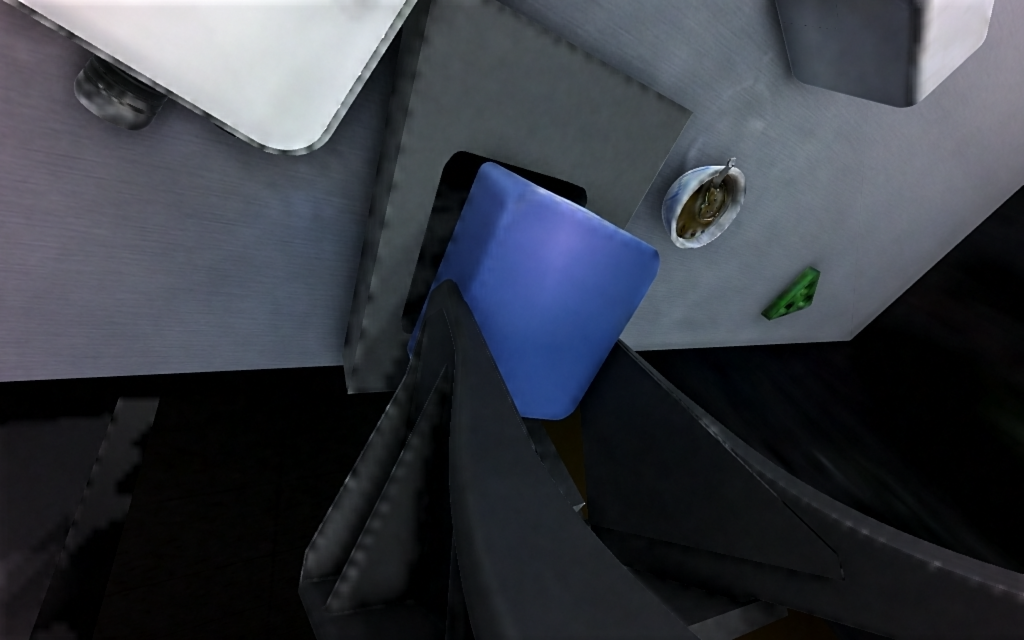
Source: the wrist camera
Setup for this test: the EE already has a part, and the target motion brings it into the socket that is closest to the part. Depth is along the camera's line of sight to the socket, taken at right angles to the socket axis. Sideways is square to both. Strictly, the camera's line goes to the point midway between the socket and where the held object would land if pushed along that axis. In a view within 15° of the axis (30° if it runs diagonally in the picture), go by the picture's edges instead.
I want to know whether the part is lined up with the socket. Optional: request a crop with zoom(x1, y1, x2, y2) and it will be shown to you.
zoom(330, 50, 730, 450)
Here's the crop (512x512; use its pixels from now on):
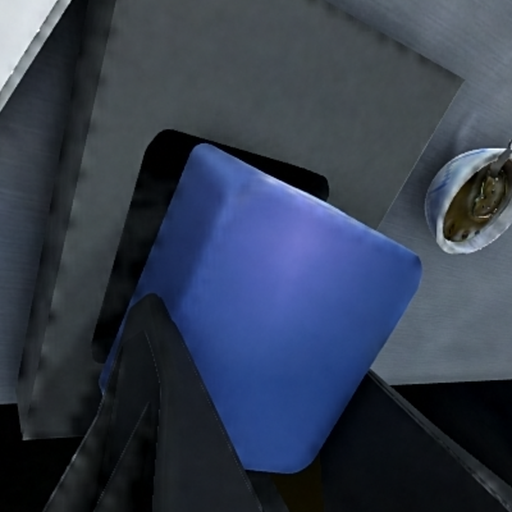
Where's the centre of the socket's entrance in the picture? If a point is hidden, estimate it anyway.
(208, 273)
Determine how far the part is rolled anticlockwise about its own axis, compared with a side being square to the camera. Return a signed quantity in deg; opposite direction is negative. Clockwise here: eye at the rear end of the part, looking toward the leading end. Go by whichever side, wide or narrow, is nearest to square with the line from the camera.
25
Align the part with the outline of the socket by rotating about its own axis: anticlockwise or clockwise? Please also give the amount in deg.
9 degrees anticlockwise
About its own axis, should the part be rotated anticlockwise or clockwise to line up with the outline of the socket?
Anticlockwise
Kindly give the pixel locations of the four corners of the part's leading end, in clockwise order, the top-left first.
(195, 135), (353, 217), (249, 414), (94, 387)
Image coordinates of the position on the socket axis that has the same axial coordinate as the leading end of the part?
(222, 293)
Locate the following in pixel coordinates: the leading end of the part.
(227, 300)
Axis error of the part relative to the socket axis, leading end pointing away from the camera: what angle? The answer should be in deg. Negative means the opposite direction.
11
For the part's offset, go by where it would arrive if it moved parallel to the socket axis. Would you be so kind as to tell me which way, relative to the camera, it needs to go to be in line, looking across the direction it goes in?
Toward the camera
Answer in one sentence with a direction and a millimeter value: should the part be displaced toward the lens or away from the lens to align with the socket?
It should be displaced 3.3 mm toward the lens.
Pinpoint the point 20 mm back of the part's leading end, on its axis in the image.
(255, 330)
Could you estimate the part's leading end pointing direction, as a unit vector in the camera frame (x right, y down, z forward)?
[-0.39, -0.47, 0.79]
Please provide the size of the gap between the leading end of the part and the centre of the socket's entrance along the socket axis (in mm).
11.0
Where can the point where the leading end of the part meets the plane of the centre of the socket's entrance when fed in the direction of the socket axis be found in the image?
(213, 279)
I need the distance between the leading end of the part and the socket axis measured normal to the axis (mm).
3.3
